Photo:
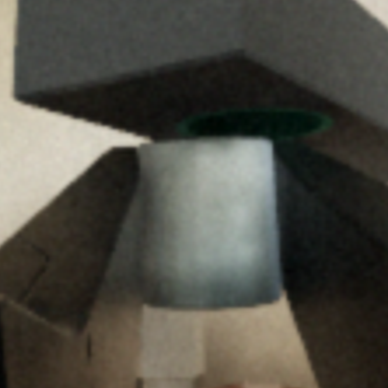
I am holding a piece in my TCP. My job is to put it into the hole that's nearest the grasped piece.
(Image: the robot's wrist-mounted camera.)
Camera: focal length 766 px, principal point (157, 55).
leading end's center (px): (203, 142)
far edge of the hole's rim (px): (252, 140)
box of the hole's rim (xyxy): [185, 110, 323, 140]
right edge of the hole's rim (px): (323, 124)
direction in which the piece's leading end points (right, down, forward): [-0.03, -0.98, 0.21]
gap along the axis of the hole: 3 mm
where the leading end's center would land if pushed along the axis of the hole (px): (203, 121)
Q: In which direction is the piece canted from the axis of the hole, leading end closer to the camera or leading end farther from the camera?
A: closer
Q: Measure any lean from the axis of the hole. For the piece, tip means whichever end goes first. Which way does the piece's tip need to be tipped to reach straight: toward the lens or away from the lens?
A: Away from the lens, by 5.8°.
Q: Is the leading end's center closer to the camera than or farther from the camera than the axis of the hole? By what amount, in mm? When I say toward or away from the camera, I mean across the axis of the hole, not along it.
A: Can't tell exactly from this view: probably between 9 mm closer and 2 mm farther. A closer look or another angle would help.
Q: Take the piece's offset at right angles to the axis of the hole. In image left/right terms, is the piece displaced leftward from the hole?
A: Yes
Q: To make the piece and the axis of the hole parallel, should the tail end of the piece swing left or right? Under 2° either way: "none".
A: none
